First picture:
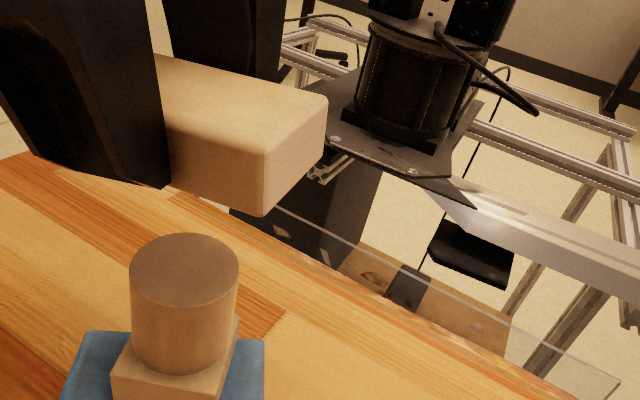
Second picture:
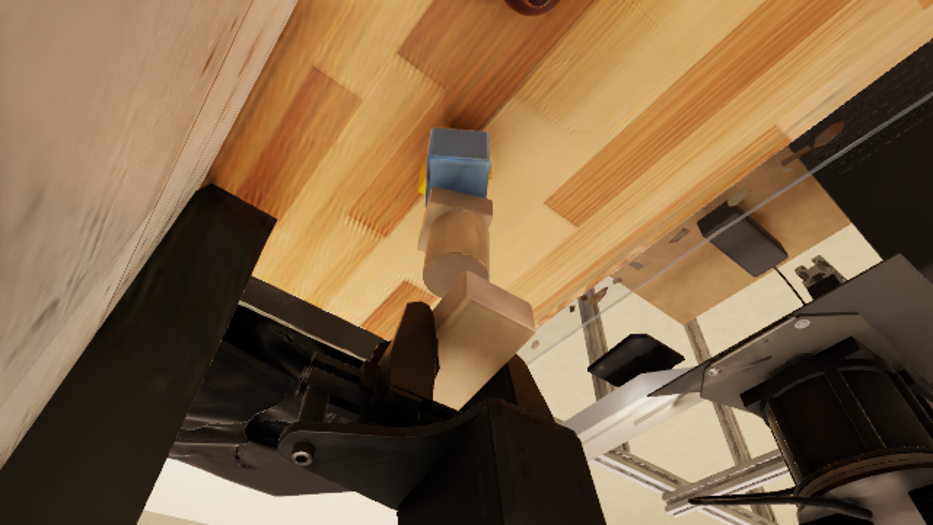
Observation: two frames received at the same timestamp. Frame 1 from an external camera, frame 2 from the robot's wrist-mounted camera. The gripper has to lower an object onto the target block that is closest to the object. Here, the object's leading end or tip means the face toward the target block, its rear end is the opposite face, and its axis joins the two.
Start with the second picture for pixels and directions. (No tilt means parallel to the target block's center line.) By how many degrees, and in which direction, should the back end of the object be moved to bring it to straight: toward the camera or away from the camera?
6.8°, away from the camera

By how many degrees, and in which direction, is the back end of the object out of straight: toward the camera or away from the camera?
6.8°, toward the camera

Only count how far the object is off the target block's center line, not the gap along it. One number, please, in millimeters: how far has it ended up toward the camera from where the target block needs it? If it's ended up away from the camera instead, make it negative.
+4 mm

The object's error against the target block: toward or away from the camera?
Toward
